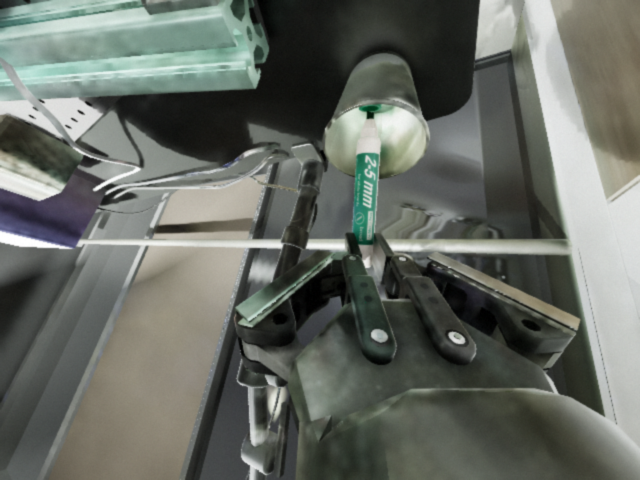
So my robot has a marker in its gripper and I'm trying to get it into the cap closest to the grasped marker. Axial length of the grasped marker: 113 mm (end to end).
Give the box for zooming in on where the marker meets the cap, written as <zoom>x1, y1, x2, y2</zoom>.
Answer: <zoom>320, 80, 420, 180</zoom>
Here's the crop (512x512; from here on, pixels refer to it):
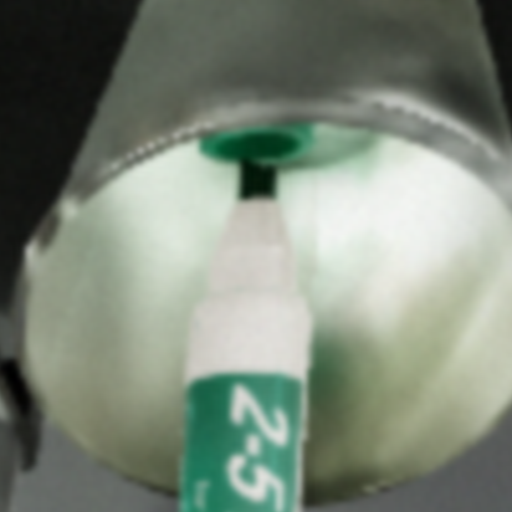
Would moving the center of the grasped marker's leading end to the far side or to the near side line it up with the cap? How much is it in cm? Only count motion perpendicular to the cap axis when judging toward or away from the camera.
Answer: 0.40 cm to the far side
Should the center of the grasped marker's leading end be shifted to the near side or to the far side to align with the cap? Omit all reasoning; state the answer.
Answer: Far side
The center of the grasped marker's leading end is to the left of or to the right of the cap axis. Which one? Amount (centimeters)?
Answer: 0.02 cm left
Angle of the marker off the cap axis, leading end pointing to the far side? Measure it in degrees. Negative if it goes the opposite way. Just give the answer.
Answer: 7
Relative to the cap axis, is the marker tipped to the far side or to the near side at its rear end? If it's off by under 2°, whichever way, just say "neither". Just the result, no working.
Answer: Near side
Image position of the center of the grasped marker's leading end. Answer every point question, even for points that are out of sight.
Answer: [254, 159]
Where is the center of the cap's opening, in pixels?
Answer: [256, 147]
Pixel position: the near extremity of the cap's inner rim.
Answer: [257, 132]
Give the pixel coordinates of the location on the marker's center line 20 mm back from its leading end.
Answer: [245, 309]
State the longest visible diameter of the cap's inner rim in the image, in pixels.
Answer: 89
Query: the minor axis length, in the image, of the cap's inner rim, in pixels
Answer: 29
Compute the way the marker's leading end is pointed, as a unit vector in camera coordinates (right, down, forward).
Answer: [0.04, -0.99, -0.12]
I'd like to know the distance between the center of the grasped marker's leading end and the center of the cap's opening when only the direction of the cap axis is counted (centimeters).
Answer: 0.27
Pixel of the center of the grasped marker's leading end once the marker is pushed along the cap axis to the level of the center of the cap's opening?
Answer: [256, 137]
